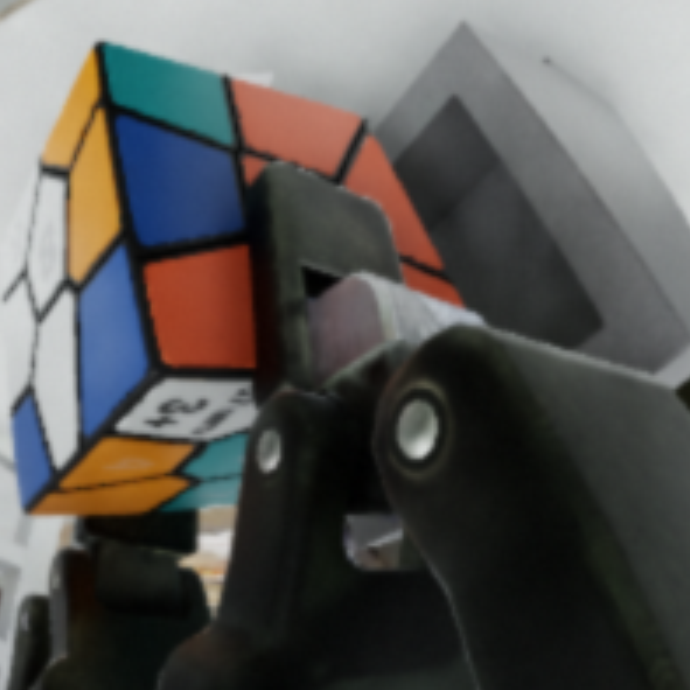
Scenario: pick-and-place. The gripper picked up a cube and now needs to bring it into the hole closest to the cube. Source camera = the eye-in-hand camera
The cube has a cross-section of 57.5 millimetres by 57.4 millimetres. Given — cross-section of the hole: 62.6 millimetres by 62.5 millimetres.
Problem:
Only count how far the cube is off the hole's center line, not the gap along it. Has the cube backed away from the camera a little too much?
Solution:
Yes
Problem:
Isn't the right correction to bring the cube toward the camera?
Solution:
Yes
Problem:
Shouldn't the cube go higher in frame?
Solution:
Yes
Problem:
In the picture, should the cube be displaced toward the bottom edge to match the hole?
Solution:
No
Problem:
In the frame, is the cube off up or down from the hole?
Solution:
down
